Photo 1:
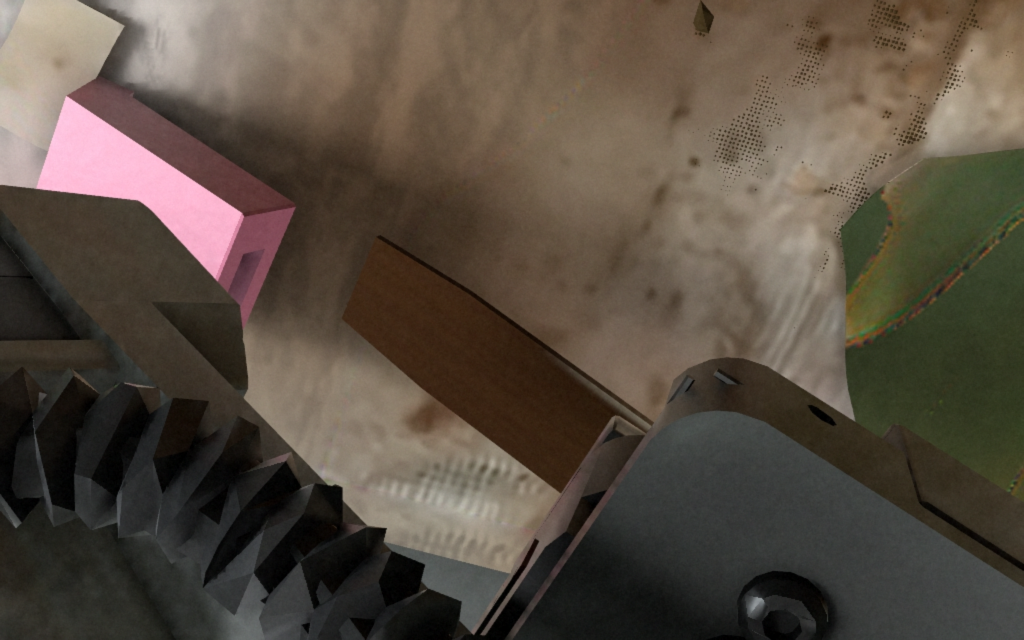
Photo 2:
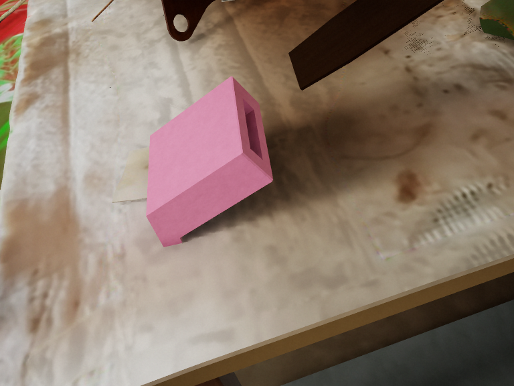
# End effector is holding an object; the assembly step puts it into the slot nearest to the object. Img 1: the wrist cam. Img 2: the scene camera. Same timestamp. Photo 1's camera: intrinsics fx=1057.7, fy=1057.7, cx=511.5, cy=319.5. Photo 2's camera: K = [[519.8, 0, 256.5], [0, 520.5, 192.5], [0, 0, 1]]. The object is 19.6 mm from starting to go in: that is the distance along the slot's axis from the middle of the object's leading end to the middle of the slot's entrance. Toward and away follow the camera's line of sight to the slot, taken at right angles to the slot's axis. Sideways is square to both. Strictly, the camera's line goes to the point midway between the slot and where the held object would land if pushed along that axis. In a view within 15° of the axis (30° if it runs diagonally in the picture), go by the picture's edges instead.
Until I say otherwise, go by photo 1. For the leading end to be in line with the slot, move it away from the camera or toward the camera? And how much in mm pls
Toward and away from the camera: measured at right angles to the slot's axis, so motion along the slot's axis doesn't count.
5.7 mm away
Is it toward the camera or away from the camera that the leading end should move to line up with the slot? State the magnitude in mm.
5.7 mm away
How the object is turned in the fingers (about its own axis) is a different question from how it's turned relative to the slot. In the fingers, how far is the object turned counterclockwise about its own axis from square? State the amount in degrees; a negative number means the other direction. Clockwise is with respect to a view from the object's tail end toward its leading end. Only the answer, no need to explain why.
12
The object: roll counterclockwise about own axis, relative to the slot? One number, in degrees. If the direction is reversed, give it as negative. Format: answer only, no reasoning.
10
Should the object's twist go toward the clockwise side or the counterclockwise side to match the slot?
clockwise
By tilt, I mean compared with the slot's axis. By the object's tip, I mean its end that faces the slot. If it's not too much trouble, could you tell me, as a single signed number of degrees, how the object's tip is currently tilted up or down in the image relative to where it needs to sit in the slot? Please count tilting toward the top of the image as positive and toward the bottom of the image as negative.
+3°
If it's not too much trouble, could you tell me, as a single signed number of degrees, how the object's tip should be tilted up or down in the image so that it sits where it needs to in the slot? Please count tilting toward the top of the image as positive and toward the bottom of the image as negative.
-3°
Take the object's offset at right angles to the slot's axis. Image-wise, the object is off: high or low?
High
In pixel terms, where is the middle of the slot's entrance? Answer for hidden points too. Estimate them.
(228, 313)
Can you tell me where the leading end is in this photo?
(360, 277)
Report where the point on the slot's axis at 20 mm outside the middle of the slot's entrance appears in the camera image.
(310, 370)
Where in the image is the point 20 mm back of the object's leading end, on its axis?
(445, 340)
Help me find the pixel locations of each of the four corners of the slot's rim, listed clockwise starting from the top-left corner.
(243, 253), (265, 248), (214, 368), (192, 377)
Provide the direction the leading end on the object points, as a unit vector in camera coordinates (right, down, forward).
[-0.79, -0.57, 0.22]
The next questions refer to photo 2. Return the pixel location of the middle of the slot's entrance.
(252, 127)
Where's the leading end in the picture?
(295, 71)
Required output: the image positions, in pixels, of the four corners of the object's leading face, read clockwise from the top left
(288, 52), (290, 54), (302, 90), (300, 88)
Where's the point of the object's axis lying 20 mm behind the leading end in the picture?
(341, 39)
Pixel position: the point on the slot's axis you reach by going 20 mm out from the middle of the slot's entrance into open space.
(299, 96)
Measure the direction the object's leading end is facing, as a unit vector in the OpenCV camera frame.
[-0.78, 0.46, 0.42]
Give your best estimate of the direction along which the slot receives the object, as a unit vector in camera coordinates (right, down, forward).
[-0.79, 0.48, 0.38]
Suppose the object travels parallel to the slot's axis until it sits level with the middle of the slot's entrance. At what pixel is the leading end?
(252, 100)
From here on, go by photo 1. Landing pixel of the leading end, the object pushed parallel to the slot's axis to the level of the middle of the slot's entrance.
(277, 222)
